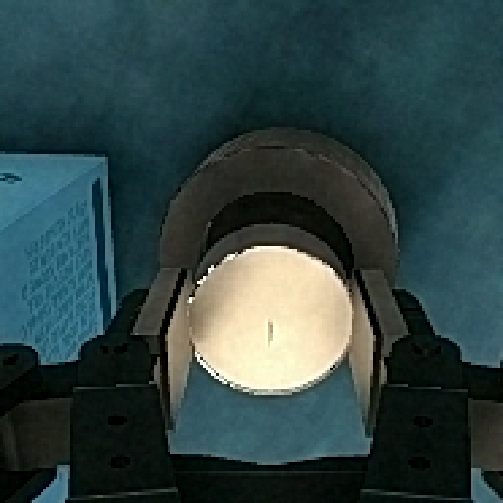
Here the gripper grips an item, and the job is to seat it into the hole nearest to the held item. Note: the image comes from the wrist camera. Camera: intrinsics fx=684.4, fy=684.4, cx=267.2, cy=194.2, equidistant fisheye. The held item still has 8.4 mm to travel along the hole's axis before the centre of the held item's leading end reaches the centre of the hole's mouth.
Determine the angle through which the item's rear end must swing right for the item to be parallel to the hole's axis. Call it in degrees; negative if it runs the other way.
-8
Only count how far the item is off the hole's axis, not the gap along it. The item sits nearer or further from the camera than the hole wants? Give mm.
Further, 4.1 mm.
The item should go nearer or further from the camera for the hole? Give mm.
Nearer, 4.1 mm.
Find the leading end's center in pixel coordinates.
(270, 295)
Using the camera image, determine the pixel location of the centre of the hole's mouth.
(275, 266)
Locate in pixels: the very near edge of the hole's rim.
(298, 195)
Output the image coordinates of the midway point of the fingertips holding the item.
(270, 318)
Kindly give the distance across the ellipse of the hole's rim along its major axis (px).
157 px
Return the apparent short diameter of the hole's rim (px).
142 px
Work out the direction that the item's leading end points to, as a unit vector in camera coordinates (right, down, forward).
[0.00, -0.30, 0.95]
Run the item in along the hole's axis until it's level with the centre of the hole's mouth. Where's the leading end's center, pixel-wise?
(275, 281)
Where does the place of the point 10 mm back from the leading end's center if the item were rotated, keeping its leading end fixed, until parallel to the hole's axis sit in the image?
(264, 314)
